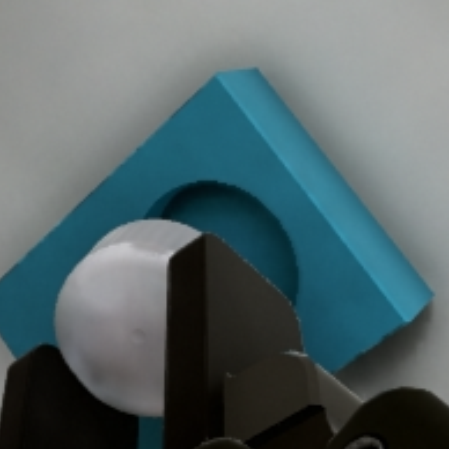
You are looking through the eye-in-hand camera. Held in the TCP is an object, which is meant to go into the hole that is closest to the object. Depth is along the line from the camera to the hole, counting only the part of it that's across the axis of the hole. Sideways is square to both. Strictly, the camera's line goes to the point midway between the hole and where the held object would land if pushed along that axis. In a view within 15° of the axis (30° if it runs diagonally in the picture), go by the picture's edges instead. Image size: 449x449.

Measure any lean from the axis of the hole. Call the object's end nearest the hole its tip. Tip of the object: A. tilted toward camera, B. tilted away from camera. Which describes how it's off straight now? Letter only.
B

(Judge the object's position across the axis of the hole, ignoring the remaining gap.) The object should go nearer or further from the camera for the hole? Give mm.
Further, 2 mm.

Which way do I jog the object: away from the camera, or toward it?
away

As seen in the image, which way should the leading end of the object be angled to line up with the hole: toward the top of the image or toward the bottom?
bottom
